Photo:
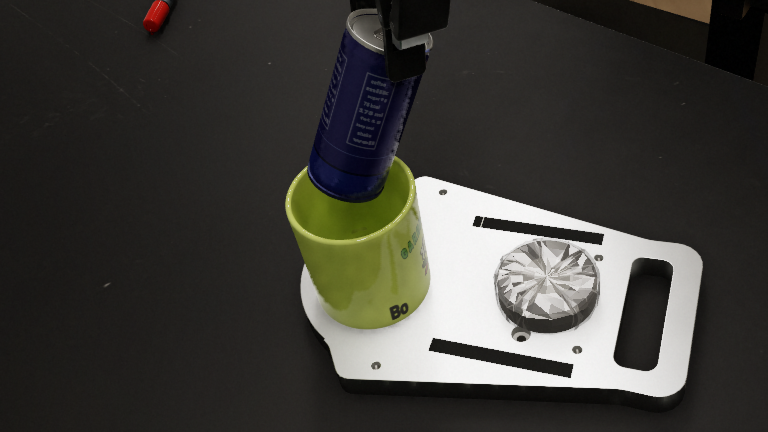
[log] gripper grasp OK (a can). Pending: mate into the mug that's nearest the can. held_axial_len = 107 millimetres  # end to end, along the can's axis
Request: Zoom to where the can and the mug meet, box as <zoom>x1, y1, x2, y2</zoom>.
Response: <zoom>150, 0, 490, 340</zoom>
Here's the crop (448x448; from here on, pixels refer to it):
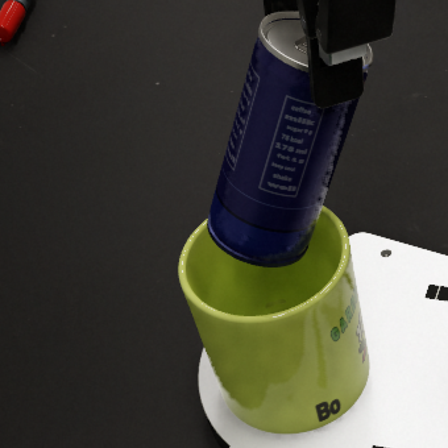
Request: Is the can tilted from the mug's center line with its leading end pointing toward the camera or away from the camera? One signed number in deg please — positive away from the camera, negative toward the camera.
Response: -4
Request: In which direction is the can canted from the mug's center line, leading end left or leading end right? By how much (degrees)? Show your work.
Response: Leading end at (257,234)
50 mm back along its center line: (283,148)
If it were straight, that would be at (236,157)
The difference has a component of 47.8 px right
At about 2.21 px/mm, that's 47.8 / 2.21 = 21.6 mm
Its rear end leans asin(21.6 / 50) = 26° that way, so its leading end points left
Final answer: Left, 26 deg
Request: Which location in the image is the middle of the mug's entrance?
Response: (263,254)
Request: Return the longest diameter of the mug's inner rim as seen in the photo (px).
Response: 160 px
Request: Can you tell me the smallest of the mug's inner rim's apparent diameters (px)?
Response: 113 px
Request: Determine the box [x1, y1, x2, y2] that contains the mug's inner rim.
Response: [185, 197, 342, 315]
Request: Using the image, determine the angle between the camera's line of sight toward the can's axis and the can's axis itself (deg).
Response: 55 deg
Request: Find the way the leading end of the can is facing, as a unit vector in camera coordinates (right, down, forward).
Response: [-0.26, 0.76, 0.60]
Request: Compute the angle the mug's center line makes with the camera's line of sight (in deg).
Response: 45 deg
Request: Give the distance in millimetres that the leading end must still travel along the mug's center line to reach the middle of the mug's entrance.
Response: 14.4 mm
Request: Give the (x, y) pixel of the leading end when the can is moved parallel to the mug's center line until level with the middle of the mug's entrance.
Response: (263,254)
